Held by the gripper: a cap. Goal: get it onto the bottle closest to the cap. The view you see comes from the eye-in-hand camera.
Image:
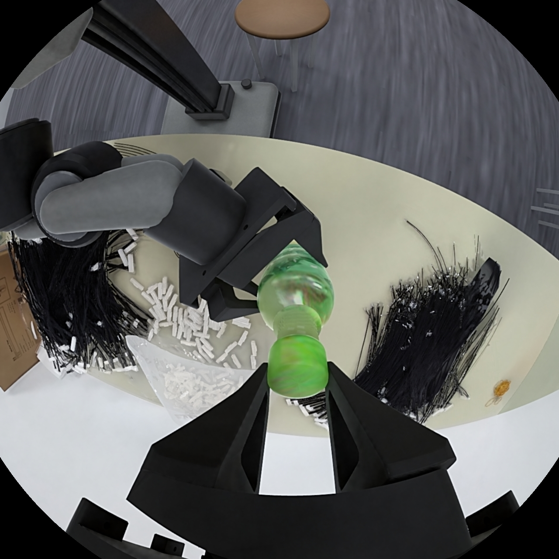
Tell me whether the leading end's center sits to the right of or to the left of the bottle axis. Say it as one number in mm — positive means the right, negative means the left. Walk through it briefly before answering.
Leading end at x=297, y=354, bottle at x=298, y=342
Gap along the axis ≈ 11.2 mm
Pushed straight on, it lands at x=296, y=342
Its miss has a component of 1.1 px to the left
Scale that way ≈ 1.75 px/mm
Offset = 1.1 / 1.75 = 0.6 mm
Answer: -0.6

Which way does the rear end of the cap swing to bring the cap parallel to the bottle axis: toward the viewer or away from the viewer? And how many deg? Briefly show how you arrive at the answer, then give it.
If it were straight, the cap would be seen about 39° from end-on
It's seen about 46° from end-on
Its rear end leans 46 - 39 = 7° away from the viewer, so its leading end points toward the viewer
Answer: toward, 7°

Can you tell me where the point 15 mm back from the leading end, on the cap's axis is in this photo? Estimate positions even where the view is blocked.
x=297, y=376

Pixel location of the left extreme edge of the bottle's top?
x=276, y=343

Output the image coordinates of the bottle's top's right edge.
x=319, y=341

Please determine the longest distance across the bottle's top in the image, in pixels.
42 px

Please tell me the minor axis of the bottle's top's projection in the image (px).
34 px

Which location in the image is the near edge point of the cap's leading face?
x=296, y=333

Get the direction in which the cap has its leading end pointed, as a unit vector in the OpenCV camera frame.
[0.04, -0.46, 0.89]
